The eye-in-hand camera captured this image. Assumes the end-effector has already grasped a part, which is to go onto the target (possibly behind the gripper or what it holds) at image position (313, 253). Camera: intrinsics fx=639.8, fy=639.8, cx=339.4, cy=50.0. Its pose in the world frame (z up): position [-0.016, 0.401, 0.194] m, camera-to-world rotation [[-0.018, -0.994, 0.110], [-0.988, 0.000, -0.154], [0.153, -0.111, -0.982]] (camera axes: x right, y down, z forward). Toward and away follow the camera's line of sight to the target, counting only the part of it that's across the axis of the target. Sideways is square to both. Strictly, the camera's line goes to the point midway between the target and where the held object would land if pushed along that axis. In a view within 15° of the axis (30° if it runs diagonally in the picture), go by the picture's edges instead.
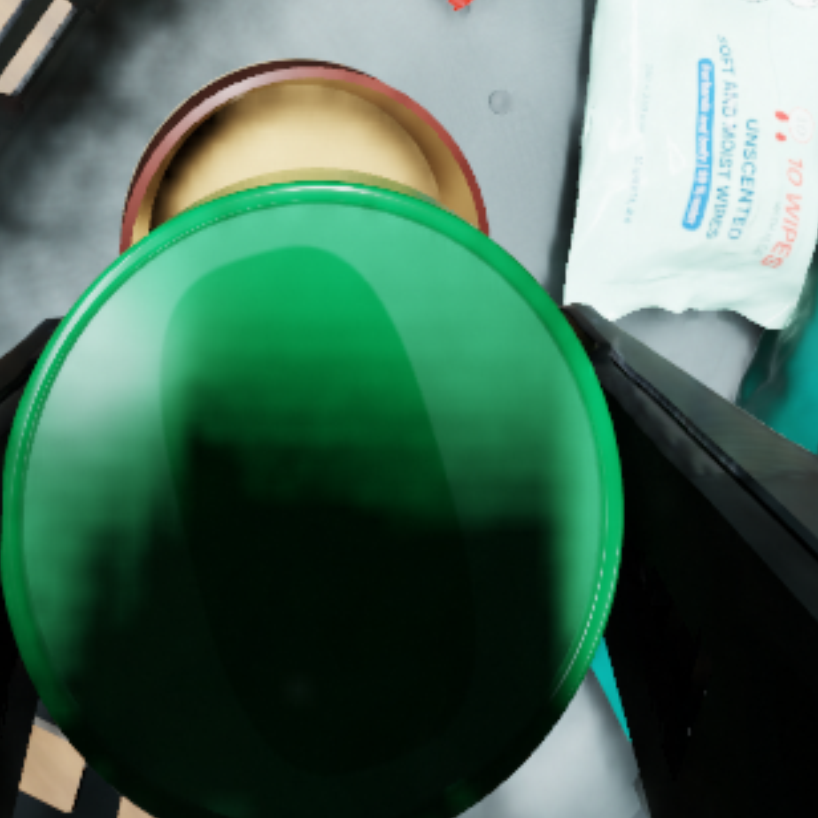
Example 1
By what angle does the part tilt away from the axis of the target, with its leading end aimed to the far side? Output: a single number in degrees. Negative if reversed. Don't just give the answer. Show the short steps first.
Leading end at [316, 416]
20 mm back along its center line: [315, 498]
If it were straight, that would be at [338, 500]
The difference has a component of 11.5 px to the near side
At about 9.73 px/mm, that's 11.5 / 9.73 = 1.2 mm
Its tail end leans asin(1.2 / 20) = 3° that way, so its leading end points to the far side
So: 3
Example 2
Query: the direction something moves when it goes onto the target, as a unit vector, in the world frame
[0.00, 0.00, -1.00]
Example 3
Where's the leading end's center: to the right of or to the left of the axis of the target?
left
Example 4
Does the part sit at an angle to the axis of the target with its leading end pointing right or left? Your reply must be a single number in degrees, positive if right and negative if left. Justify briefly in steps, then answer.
Leading end at [316, 416]
20 mm back along its center line: [315, 498]
If it were straight, that would be at [338, 500]
The difference has a component of 21.1 px left
At about 9.77 px/mm, that's 21.1 / 9.77 = 2.2 mm
Its tail end leans asin(2.2 / 20) = 6° that way, so its leading end points right
So: 6
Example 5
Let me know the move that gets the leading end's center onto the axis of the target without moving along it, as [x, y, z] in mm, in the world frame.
[19.4, -1.1, 0.0]
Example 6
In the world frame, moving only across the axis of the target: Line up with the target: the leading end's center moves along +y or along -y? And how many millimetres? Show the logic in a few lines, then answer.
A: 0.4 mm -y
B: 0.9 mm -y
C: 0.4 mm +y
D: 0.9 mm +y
Move right ≈ 7.5 mm, along [0.34, -0.94, 0.00]
Move to the far side ≈ -18.0 mm, along [-0.94, -0.34, 0.00]
y: 7.5 × -0.94 + -18.0 × -0.34 = -0.9 mm
So: B
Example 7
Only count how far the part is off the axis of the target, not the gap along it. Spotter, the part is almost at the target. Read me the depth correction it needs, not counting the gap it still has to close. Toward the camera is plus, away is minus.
+18.0 mm
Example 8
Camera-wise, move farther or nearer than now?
Nearer
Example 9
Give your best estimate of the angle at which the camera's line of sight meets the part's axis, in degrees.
22°
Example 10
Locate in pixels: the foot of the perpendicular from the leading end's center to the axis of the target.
[321, 269]
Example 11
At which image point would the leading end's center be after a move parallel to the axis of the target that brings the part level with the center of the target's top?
[307, 383]
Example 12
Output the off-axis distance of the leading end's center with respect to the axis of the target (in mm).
19.5 mm
